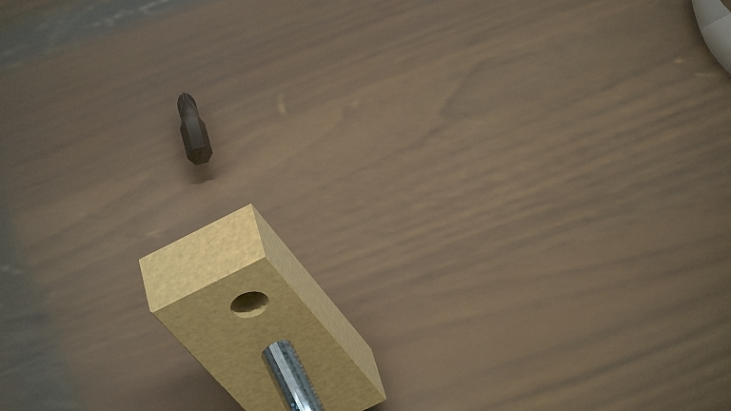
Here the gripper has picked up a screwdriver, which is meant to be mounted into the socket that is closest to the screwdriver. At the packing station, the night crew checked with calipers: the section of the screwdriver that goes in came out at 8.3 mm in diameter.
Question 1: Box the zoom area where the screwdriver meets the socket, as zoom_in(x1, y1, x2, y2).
zoom_in(160, 191, 380, 411)
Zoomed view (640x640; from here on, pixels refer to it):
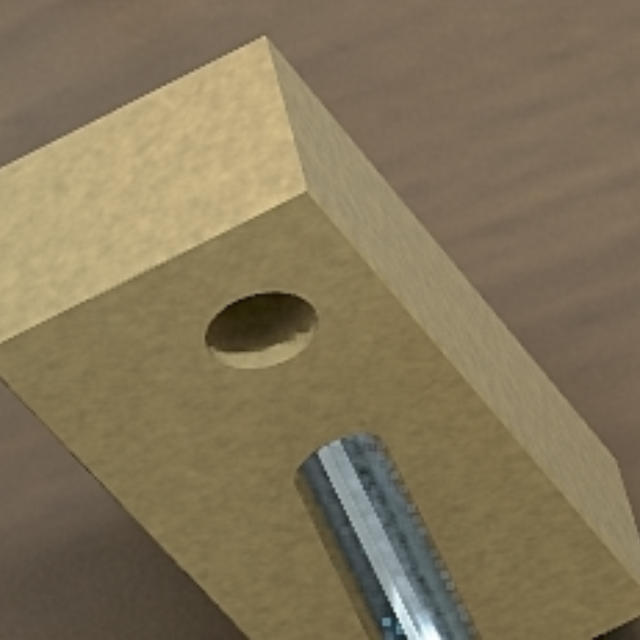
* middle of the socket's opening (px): [261, 330]
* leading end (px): [339, 462]
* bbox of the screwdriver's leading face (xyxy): [293, 431, 385, 492]
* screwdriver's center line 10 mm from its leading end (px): [386, 559]
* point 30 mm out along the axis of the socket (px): [333, 604]
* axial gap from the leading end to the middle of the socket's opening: 1.72 cm
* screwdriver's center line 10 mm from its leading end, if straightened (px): [364, 555]
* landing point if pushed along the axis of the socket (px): [298, 307]
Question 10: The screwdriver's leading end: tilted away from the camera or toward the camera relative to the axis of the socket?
toward
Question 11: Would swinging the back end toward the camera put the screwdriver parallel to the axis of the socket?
yes
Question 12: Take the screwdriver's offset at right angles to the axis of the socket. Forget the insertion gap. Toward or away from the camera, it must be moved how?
Away from the camera
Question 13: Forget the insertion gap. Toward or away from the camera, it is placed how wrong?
Too much toward the camera
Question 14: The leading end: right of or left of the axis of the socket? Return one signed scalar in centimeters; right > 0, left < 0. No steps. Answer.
0.35
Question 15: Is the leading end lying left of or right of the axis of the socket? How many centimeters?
right, 0.35 cm
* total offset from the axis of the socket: 0.39 cm
